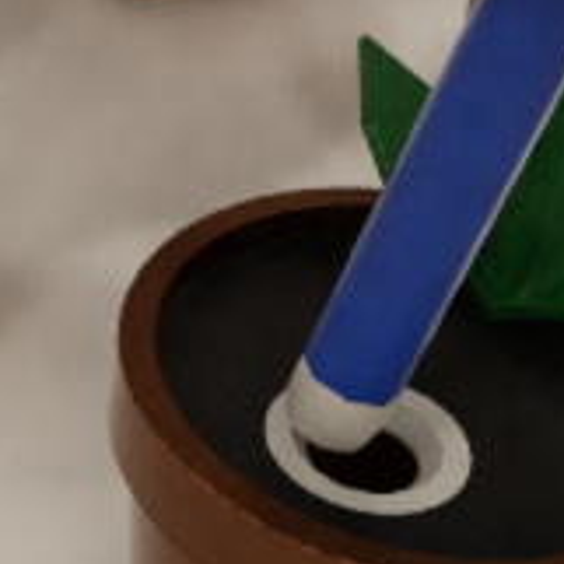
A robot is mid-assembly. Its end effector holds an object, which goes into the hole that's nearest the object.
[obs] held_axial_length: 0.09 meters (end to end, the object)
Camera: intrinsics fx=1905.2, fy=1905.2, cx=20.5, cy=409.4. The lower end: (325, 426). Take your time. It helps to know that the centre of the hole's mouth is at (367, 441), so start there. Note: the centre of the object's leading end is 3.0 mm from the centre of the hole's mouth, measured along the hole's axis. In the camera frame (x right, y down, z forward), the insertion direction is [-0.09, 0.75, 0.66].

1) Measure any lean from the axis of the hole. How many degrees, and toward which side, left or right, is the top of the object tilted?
10.4 degrees, right

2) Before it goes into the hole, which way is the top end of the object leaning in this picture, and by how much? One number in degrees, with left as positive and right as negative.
-10.4°

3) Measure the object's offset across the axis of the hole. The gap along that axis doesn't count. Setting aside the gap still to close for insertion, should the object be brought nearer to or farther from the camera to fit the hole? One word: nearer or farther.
farther

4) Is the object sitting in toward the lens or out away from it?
in

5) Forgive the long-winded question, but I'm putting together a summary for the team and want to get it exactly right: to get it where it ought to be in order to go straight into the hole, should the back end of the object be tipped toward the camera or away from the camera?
Toward

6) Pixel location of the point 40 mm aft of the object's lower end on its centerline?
(494, 95)

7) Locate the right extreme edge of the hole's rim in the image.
(438, 459)

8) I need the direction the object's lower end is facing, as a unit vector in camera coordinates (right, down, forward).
[-0.30, 0.77, 0.56]

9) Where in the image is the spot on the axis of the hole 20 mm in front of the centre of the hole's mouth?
(409, 292)

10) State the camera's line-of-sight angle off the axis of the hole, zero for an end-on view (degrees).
49.9 degrees

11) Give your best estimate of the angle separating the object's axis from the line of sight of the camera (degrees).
59.3 degrees

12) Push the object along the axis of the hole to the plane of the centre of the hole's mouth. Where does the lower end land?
(319, 448)
